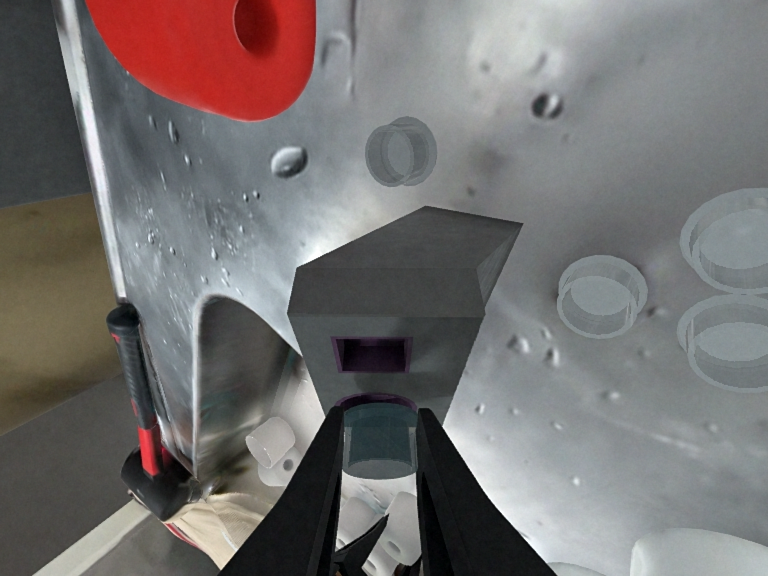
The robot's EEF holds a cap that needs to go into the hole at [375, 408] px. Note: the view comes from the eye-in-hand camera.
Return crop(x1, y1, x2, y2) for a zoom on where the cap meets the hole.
crop(290, 290, 510, 510)
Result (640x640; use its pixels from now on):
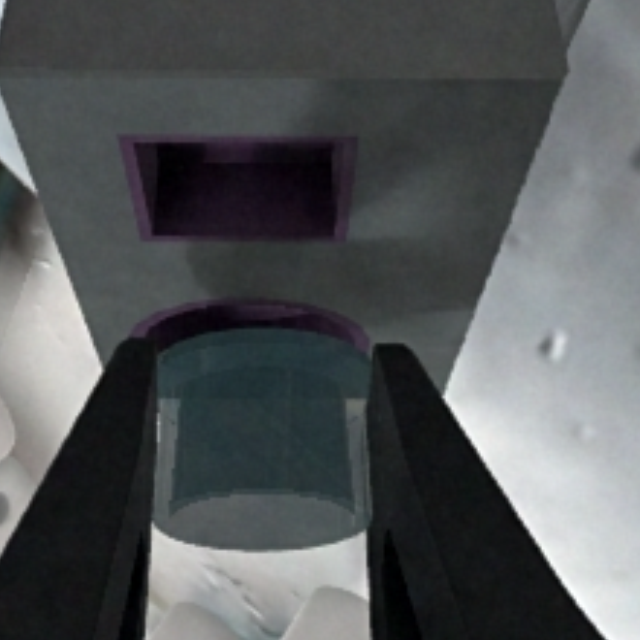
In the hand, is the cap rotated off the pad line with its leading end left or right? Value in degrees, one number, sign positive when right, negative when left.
0
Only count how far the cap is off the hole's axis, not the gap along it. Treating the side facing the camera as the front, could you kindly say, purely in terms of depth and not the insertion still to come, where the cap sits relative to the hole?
In front of it
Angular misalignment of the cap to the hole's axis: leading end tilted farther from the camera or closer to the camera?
farther
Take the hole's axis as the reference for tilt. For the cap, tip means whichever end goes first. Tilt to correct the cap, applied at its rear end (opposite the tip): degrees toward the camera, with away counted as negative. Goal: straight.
-3°
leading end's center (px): [262, 376]
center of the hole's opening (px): [249, 345]
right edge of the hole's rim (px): [355, 347]
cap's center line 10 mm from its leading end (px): [262, 486]
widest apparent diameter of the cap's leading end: 238 px
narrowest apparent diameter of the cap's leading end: 93 px
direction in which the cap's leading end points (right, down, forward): [-0.01, -0.75, 0.67]
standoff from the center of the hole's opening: 8.7 mm
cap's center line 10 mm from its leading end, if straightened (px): [261, 488]
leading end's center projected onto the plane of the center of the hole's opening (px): [263, 289]
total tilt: 3 degrees
